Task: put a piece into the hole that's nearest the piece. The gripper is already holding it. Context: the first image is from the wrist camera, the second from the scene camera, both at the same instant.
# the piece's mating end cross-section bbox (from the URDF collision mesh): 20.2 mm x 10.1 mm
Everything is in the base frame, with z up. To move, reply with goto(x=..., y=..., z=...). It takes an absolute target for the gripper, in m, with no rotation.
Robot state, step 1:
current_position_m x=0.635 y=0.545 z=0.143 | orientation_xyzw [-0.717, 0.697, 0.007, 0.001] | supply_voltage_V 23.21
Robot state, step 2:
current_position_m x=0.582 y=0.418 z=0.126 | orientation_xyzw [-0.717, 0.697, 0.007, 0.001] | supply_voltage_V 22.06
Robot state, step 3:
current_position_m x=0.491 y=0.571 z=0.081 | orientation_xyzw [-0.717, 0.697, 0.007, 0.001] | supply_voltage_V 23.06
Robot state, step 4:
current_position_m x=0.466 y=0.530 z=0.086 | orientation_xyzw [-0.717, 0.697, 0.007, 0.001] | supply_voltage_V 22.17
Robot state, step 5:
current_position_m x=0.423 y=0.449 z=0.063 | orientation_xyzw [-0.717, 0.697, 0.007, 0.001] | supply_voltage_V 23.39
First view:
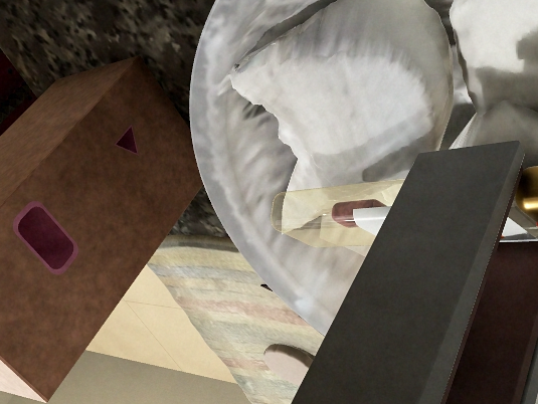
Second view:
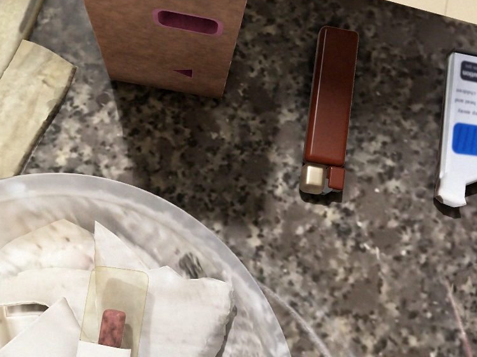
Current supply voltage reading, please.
23.39 V
